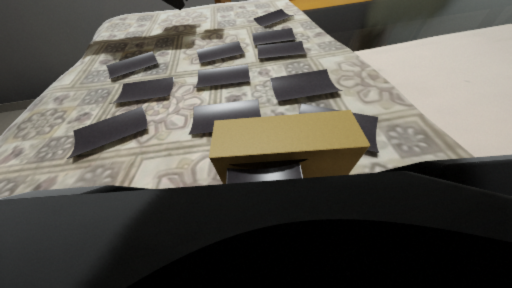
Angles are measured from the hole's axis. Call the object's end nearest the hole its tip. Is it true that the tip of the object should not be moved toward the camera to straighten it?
Yes
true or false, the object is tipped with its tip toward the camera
true
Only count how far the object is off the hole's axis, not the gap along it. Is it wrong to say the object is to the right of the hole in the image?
Yes
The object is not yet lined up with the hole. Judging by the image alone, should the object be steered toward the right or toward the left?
Toward the right
